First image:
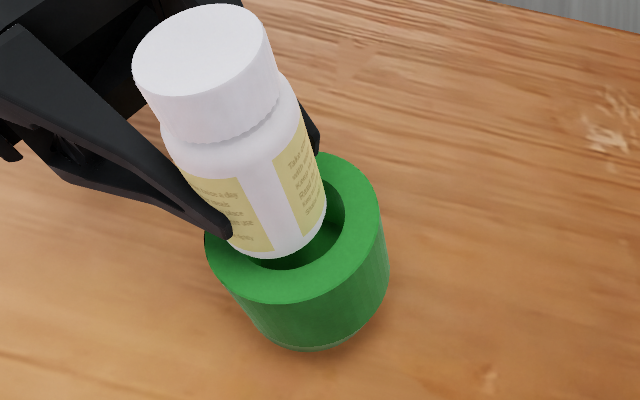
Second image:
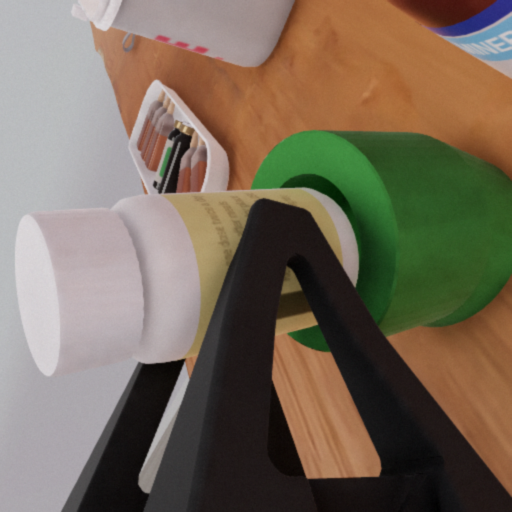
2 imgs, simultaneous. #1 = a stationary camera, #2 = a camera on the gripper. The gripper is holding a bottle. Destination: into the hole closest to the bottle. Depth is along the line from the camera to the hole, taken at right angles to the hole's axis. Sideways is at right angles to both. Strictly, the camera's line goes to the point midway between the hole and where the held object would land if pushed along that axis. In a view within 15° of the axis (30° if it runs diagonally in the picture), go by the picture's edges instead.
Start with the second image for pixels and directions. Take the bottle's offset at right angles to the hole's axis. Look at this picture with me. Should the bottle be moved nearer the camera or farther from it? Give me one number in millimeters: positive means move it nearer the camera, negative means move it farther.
-3 mm

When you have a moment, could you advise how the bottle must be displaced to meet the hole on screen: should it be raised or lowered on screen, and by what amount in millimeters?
Raised, 3 mm

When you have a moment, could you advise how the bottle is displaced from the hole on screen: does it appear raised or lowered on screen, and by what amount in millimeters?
Lowered, 3 mm
